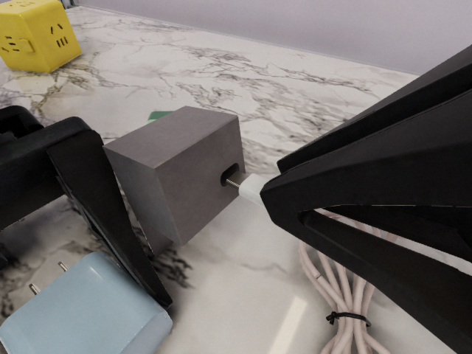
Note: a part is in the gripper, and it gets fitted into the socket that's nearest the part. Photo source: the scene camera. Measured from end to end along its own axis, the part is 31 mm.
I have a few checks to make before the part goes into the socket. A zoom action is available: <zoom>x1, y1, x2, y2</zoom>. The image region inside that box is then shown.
<zoom>190, 140, 290, 240</zoom>
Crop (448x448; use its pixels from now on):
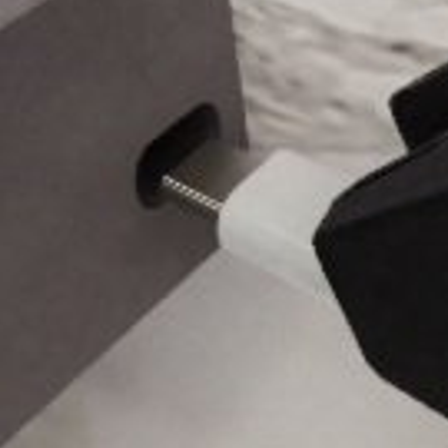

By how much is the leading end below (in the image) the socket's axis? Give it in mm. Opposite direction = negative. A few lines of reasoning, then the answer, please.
Leading end at (187, 166), socket at (180, 155)
Gap along the axis ≈ 0.9 mm
Pushed straight in, it lands at (179, 163)
Its miss has a component of 7.4 px down in the image
Scale that way ≈ 11.22 px/mm
Offset = 7.4 / 11.22 = 0.7 mm
Answer: 0.7

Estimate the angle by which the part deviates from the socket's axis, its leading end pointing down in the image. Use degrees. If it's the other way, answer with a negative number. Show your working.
Leading end at (187, 166)
10 mm back along its center line: (281, 209)
If it were straight, that would be at (279, 199)
The difference has a component of 8.4 px down in the image
At about 11.86 px/mm, that's 8.4 / 11.86 = 0.7 mm
Its rear end leans asin(0.7 / 10) = 4° that way, so its leading end points up in the image
Answer: -4

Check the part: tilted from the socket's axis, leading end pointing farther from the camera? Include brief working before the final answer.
If it were straight, the part would be seen about 55° from end-on
It's seen about 60° from end-on
Its rear end leans 60 - 55 = 5° farther from the camera, so its leading end points closer to the camera
Answer: no
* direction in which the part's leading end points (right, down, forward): [-0.79, -0.36, 0.49]
